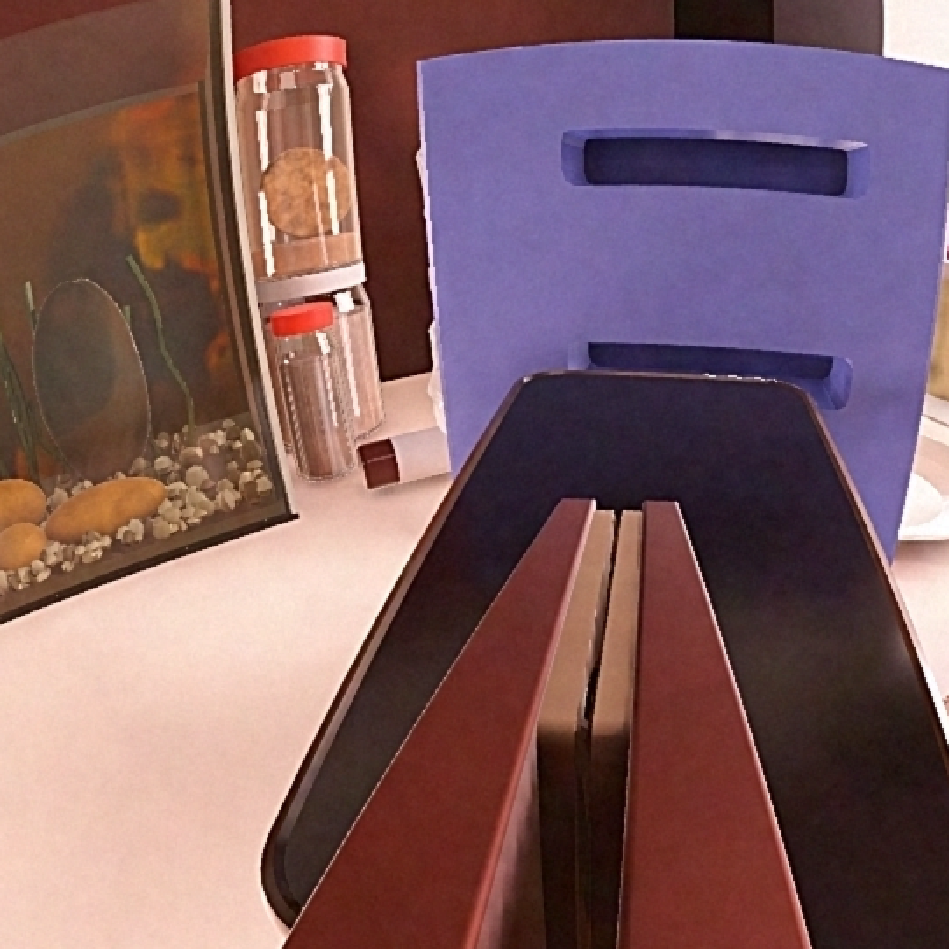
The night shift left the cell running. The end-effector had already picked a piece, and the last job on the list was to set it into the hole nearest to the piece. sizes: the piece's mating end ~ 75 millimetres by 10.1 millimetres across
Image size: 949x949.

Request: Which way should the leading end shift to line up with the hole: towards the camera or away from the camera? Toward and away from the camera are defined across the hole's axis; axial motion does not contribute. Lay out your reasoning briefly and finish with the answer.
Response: Leading end at x=662, y=387, hole at x=709, y=373
Gap along the axis ≈ 15.9 mm
Pushed straight in, it lands at x=666, y=372
Its miss has a component of 5.9 px away from the camera
Scale that way ≈ 3.36 px/mm
Offset = 5.9 / 3.36 = 1.8 mm
Answer: towards

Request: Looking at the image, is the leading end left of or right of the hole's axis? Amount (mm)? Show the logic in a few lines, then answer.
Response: Leading end at x=662, y=387, hole at x=709, y=373
Gap along the axis ≈ 15.9 mm
Pushed straight in, it lands at x=666, y=372
Its miss has a component of 42.8 px left
Scale that way ≈ 3.55 px/mm
Offset = 42.8 / 3.55 = 12.1 mm
Answer: left, 12.1 mm

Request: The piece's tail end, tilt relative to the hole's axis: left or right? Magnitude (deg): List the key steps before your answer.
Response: Leading end at x=662, y=387
50 mm back along its center line: x=658, y=469
If it were straight, that would be at x=643, y=457
The difference has a component of 16.4 px right
At about 5.06 px/mm, that's 16.4 / 5.06 = 3.2 mm
Its tail end leans asin(3.2 / 50) = 4° that way, so its leading end points left
Answer: right, 4°

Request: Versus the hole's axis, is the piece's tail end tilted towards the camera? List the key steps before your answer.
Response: Leading end at x=662, y=387
50 mm back along its center line: x=658, y=469
If it were straight, that would be at x=643, y=457
The difference has a component of 9.7 px away from the camera
At about 4.62 px/mm, that's 9.7 / 4.62 = 2.1 mm
Its tail end leans asin(2.1 / 50) = 2° that way, so its leading end points towards the camera
Answer: no

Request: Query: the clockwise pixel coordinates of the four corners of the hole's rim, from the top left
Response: x=567, y=342, x=854, y=358, x=847, y=411, x=569, y=394

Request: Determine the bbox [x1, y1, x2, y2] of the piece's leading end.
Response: [542, 368, 784, 409]
